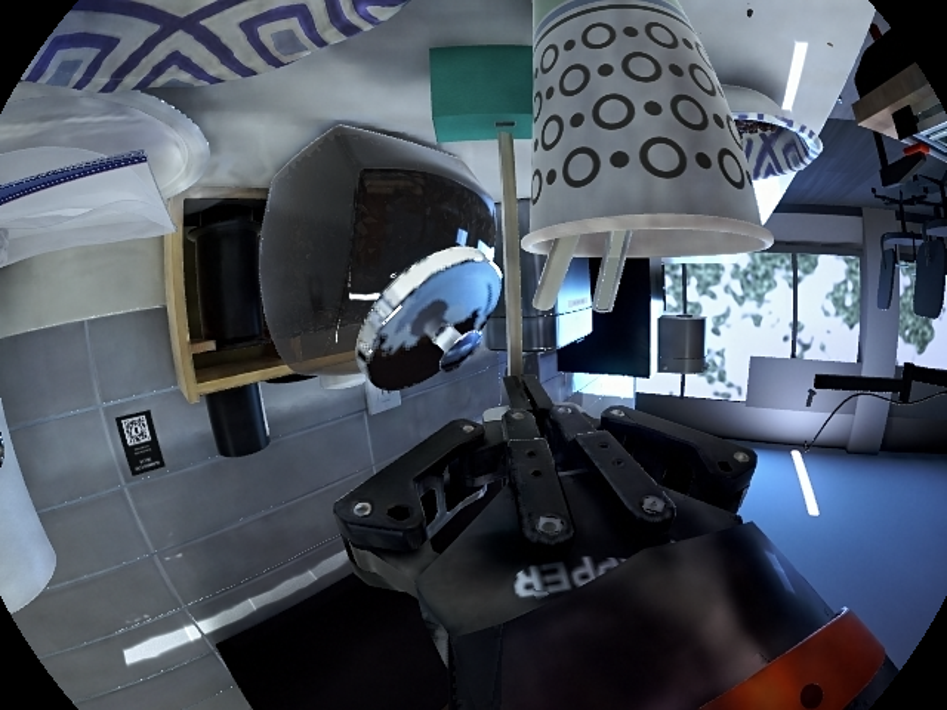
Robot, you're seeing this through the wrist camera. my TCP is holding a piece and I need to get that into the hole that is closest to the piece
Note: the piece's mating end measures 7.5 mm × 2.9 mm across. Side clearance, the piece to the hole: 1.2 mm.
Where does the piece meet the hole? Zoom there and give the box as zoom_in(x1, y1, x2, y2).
zoom_in(430, 70, 580, 220)
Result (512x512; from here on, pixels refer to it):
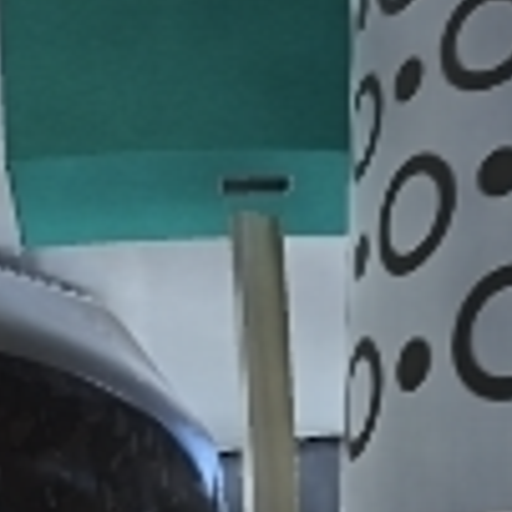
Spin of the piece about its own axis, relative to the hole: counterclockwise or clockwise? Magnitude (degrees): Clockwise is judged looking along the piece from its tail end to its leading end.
Unclear from this view: probably between 46° clockwise and 1° clockwise. I'd look again from closer, or from another side.
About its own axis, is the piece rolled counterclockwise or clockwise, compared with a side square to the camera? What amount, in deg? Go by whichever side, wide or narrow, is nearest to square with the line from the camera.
Unclear from this view: probably between 62° clockwise and 16° clockwise. A closer look or another angle would help.
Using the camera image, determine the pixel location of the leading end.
(255, 217)
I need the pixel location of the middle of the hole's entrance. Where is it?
(255, 185)
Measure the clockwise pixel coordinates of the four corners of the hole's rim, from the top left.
(222, 178), (291, 177), (286, 192), (220, 193)
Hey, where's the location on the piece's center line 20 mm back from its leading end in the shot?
(264, 341)
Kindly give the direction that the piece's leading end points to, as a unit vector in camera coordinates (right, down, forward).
[-0.04, -0.99, -0.15]
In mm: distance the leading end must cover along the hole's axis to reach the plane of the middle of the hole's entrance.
6.9 mm
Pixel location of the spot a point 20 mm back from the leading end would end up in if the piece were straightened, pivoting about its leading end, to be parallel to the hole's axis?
(267, 342)
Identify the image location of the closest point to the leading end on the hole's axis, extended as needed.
(259, 225)
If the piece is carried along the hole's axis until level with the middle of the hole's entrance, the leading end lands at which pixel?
(251, 177)
